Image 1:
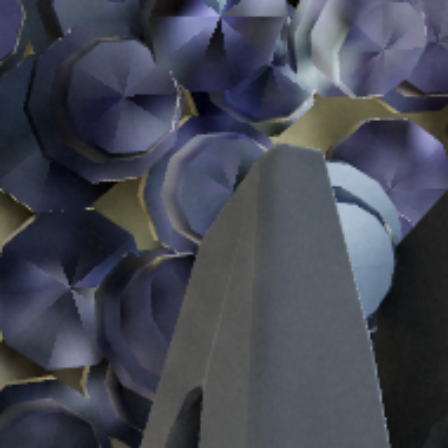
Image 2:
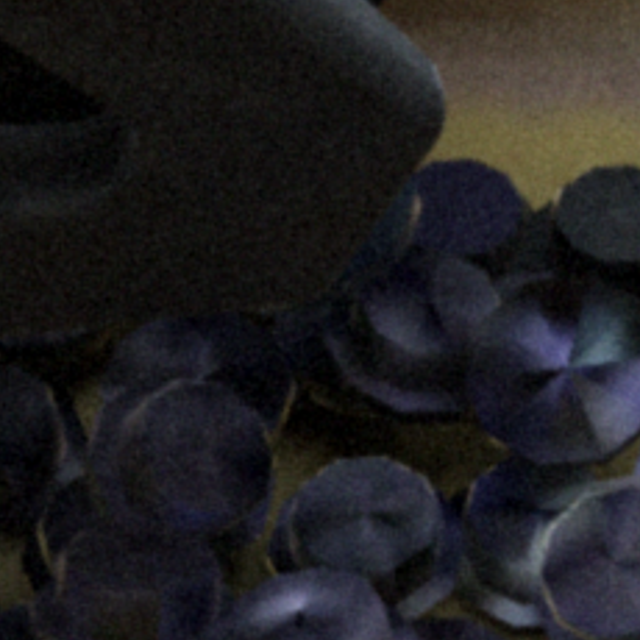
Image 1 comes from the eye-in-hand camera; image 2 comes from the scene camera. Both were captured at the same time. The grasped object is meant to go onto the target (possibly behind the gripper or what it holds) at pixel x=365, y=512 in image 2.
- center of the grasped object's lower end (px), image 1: x=308, y=248
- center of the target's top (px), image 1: x=232, y=192
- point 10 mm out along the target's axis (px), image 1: x=278, y=202
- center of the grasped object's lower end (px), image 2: x=303, y=223
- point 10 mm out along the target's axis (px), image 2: x=362, y=419
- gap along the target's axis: 24.4 mm
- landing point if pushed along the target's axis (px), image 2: x=318, y=475
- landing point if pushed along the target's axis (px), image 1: x=190, y=217
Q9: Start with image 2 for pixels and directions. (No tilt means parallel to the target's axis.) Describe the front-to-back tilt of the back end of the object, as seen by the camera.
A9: Leaning away from the camera
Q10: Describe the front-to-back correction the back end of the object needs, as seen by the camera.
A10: Leaning toward the camera
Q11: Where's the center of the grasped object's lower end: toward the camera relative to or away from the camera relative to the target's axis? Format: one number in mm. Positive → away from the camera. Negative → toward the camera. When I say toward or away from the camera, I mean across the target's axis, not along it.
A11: 3.0
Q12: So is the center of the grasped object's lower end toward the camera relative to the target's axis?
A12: no
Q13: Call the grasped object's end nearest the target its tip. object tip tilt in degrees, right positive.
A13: 11
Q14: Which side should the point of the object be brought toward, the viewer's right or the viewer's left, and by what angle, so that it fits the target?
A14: The viewer's left, 11°
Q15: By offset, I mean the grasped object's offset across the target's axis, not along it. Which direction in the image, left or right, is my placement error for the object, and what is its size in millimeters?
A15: Left, 2.9 mm
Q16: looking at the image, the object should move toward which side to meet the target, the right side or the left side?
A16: the right side
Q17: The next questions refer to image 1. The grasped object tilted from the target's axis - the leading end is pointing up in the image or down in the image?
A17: up
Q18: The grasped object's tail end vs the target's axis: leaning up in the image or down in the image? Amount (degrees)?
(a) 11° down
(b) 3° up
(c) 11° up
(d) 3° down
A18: a
